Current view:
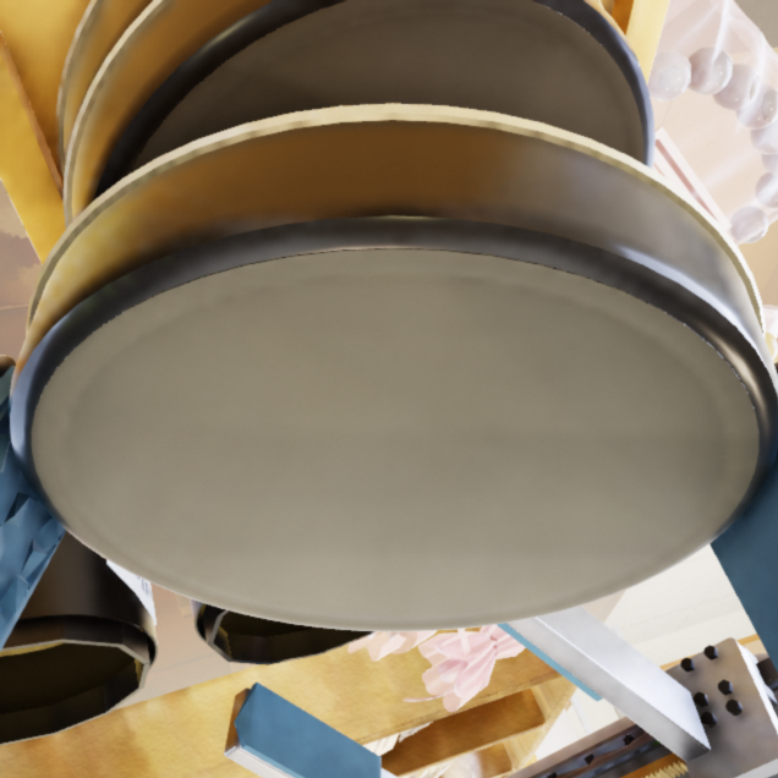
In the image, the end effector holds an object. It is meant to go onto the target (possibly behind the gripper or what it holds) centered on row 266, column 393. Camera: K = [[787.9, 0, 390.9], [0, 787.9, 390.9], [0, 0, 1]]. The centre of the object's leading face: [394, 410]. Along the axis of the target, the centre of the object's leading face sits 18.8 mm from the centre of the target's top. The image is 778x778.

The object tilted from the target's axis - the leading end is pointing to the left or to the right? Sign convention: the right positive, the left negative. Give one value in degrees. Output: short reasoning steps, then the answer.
Leading end at [394, 410]
10 mm back along its center line: [394, 500]
If it were straight, that would be at [429, 495]
The difference has a component of 34.3 px to the left
At about 11.09 px/mm, that's 34.3 / 11.09 = 3.1 mm
Its rear end leans asin(3.1 / 10) = 18° that way, so its leading end points to the right
Answer: 18
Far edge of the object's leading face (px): [461, 557]
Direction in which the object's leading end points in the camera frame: [0.01, -0.79, 0.61]
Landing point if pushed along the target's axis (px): [341, 282]
